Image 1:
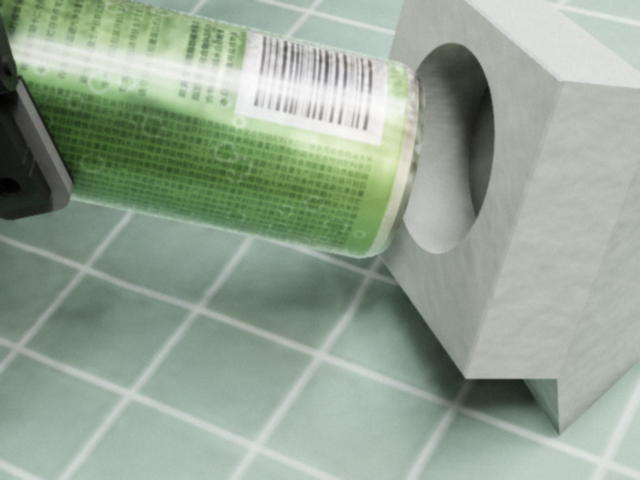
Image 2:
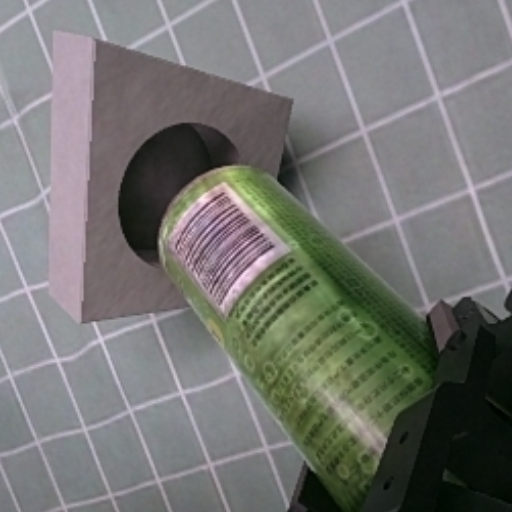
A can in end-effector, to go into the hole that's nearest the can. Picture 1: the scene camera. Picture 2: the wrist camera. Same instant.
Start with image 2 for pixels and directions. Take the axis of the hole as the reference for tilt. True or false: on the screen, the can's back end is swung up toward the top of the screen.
False
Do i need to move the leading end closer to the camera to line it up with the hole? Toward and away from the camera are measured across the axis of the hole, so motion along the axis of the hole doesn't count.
Yes
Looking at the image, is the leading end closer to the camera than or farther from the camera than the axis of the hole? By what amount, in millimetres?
Farther, 10.3 mm
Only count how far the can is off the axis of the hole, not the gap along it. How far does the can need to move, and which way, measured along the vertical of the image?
2.3 mm toward the top
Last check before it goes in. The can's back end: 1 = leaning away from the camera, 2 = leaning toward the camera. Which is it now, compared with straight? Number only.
1
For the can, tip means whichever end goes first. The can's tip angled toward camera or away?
toward
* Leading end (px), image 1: (398, 165)
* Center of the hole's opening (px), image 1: (440, 148)
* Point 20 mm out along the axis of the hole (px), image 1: (376, 143)
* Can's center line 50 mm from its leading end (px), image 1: (227, 127)
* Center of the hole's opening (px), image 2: (190, 202)
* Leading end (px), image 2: (218, 223)
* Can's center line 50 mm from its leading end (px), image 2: (290, 303)
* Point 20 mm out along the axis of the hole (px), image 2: (220, 217)
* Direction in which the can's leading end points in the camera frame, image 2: [-0.60, -0.66, 0.45]
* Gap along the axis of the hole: 8.4 mm
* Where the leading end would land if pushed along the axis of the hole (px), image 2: (205, 217)
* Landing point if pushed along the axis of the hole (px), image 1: (424, 166)
